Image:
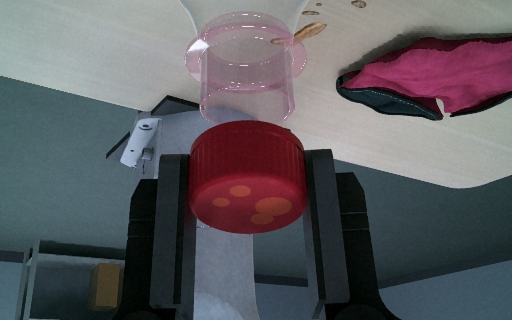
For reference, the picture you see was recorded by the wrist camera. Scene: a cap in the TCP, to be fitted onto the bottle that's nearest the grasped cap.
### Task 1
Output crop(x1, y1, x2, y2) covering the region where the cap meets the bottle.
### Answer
crop(120, 40, 330, 250)
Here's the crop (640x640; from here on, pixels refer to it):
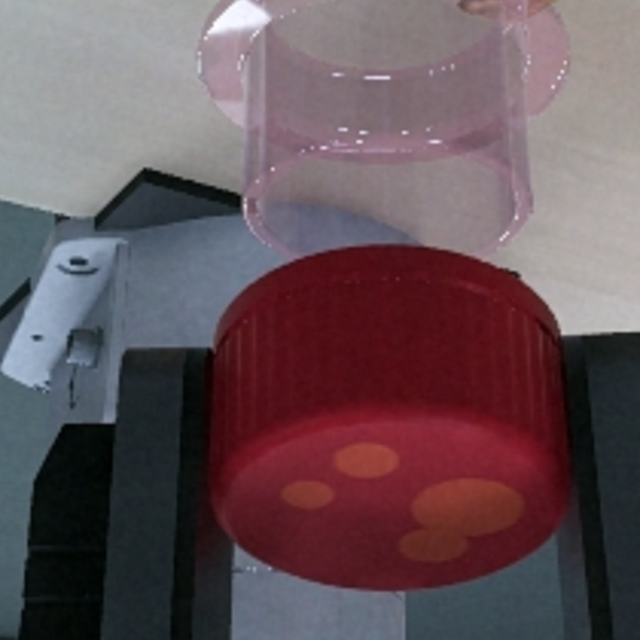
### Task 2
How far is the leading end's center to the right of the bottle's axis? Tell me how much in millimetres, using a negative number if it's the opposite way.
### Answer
-0.1
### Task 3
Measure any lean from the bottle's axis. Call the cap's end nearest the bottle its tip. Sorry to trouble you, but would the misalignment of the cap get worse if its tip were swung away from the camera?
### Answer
Yes
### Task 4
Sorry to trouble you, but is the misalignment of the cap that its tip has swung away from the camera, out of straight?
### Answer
Yes
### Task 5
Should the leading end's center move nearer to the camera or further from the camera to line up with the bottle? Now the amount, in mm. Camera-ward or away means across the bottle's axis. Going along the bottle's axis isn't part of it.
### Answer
nearer, 3.3 mm
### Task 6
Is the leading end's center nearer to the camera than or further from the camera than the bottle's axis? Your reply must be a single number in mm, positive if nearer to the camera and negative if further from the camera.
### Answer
-3.3
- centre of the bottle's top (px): (388,214)
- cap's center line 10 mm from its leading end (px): (388,453)
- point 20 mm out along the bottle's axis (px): (389,435)
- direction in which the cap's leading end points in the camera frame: [-0.01, -0.82, 0.57]
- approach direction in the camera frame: [-0.01, -0.92, 0.38]
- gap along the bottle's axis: 11.4 mm
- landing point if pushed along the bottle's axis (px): (387,232)
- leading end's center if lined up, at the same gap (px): (388,337)
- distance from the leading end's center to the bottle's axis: 3.3 mm
